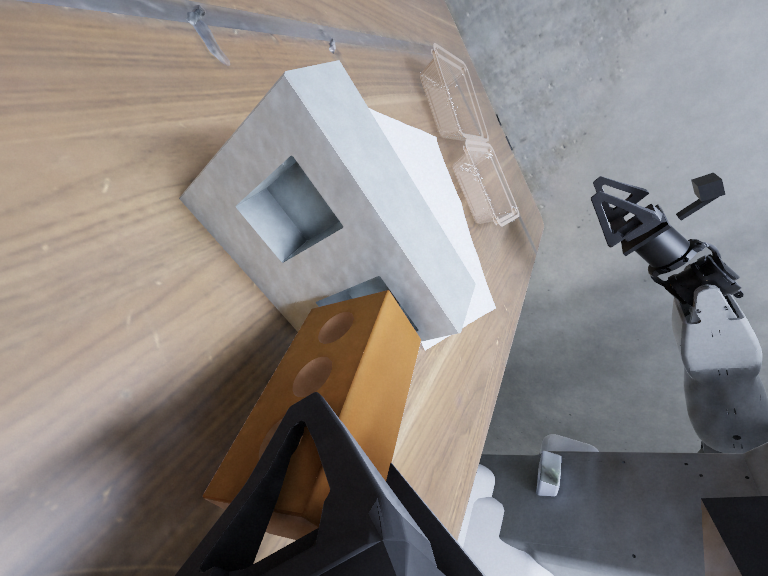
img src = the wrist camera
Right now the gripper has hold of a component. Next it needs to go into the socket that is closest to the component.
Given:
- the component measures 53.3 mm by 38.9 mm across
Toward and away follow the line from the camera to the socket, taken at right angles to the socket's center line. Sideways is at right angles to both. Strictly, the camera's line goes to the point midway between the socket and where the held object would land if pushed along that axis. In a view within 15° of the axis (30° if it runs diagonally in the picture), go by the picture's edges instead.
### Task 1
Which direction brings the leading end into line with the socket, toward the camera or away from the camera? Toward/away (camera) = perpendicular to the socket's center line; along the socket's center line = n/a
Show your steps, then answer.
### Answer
Leading end at [365, 323], socket at [364, 315]
Gap along the axis ≈ 6.8 mm
Pushed straight in, it lands at [370, 315]
Its miss has a component of 3.5 px toward the camera
Scale that way ≈ 1.13 px/mm
Offset = 3.5 / 1.13 = 3.1 mm
So: away

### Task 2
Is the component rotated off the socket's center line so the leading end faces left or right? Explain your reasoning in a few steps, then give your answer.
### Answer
Leading end at [365, 323]
50 mm back along its center line: [333, 403]
If it were straight, that would be at [320, 395]
The difference has a component of 15.3 px right
At about 2.18 px/mm, that's 15.3 / 2.18 = 7.0 mm
Its rear end leans asin(7.0 / 50) = 8° that way, so its leading end points left
So: left

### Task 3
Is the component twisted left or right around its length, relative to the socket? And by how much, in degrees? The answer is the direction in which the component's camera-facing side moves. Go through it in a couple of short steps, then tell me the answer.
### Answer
Across its leading end, its midline runs from [347, 299] to [382, 344]
Matched to the socket, that would run from [343, 300] to [386, 343]
So it's rolled about 8° right
So: right, 8 deg

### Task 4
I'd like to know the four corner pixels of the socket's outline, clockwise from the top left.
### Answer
[314, 302], [379, 275], [419, 330], [352, 347]

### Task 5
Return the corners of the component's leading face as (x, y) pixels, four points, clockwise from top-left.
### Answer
[311, 307], [389, 288], [422, 338], [347, 349]

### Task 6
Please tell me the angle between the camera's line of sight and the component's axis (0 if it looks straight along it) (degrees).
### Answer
52 deg
